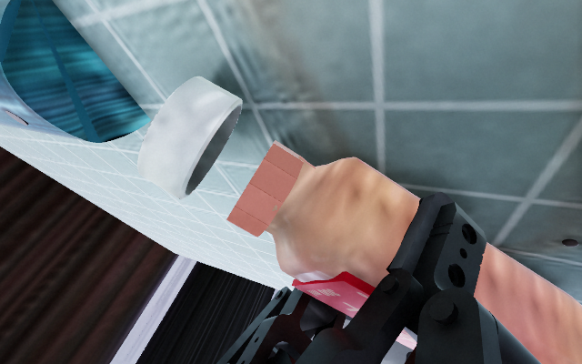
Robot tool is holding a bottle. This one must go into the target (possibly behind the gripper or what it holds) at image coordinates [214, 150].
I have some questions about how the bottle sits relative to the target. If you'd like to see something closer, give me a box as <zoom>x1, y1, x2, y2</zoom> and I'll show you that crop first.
<zoom>150, 10, 500, 360</zoom>
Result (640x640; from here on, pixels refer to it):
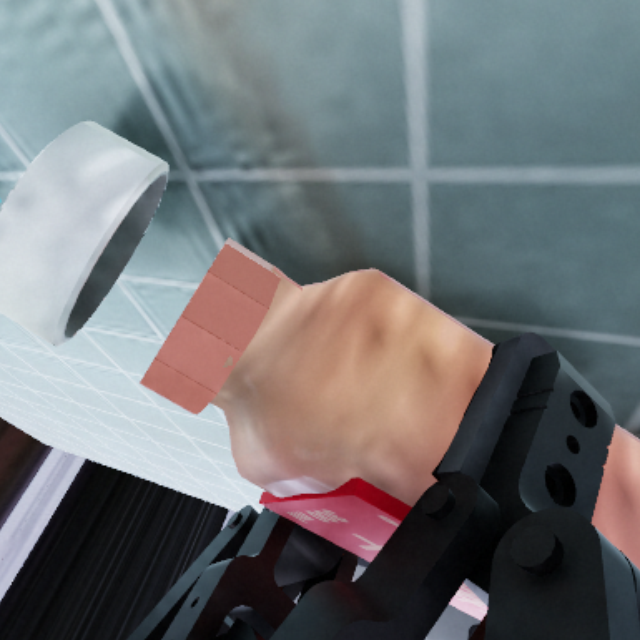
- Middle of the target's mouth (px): [117, 256]
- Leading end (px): [183, 309]
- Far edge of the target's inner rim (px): [127, 263]
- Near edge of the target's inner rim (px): [103, 246]
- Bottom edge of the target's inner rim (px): [68, 338]
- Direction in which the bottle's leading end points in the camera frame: [-0.84, -0.51, -0.15]
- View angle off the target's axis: 82°
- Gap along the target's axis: 1.7 cm
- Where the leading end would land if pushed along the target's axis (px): [112, 268]
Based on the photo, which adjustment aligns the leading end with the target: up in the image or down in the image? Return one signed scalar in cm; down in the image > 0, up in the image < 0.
-0.3
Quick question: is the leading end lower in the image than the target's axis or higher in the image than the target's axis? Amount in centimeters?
0.3 cm lower
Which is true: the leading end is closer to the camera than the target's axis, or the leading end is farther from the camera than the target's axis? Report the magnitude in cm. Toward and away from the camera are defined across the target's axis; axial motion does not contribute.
Hard to tell from this view: somewhere between 0.1 cm closer and 0.9 cm farther. A closer look or another angle would help.
